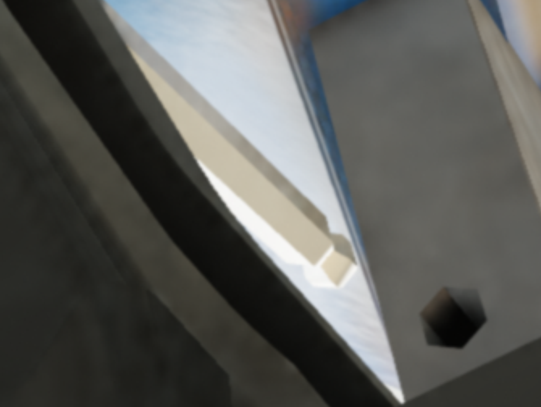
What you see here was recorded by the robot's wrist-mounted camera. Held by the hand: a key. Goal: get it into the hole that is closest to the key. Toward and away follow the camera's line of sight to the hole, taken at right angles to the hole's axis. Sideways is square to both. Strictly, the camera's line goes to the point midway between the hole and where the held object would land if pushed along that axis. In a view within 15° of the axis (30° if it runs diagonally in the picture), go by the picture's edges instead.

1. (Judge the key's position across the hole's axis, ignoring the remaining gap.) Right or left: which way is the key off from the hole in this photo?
It's off to the left.
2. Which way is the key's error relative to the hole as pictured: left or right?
Left
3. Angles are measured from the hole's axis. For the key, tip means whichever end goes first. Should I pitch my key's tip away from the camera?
No.
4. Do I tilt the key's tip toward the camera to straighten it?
Yes.
